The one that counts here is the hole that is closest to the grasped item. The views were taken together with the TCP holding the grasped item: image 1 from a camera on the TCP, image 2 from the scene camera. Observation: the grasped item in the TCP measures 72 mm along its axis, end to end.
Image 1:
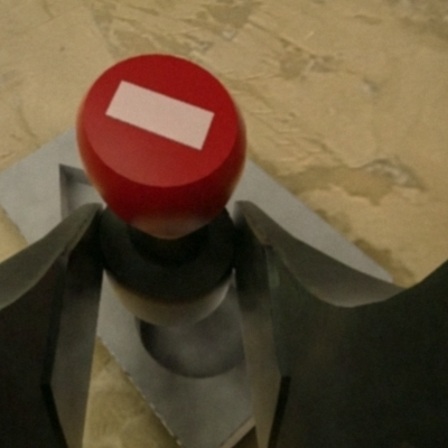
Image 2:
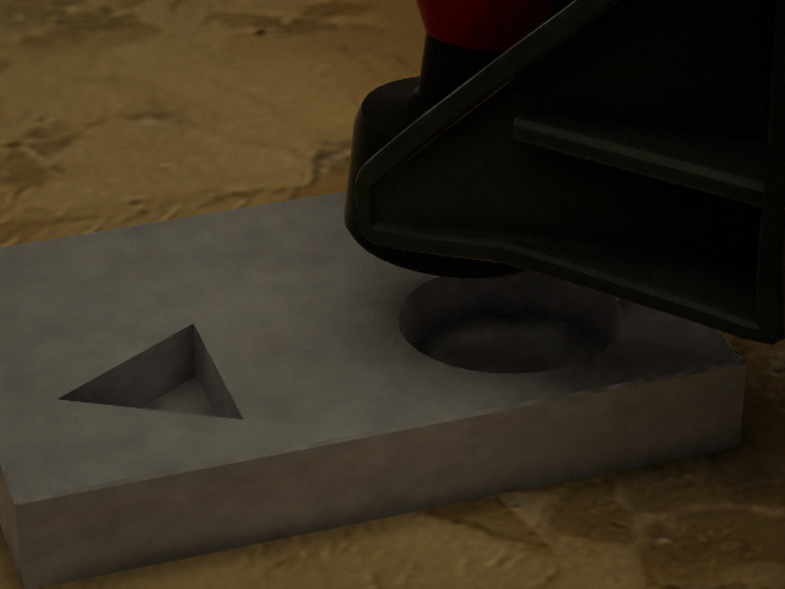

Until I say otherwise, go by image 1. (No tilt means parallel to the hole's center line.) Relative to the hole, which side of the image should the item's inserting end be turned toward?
Right

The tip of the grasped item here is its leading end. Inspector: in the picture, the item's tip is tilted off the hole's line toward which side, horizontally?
Left

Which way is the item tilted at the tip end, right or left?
Left

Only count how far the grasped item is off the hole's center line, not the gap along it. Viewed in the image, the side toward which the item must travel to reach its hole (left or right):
Right

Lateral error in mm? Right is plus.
-4.6 mm

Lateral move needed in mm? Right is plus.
4.6 mm

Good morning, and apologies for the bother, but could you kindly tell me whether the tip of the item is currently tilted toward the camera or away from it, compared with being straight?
Away

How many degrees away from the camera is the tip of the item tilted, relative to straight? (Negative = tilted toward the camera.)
5°

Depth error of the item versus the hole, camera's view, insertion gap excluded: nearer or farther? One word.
farther

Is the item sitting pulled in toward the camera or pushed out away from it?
Pushed out away from the camera, 9.7 mm.
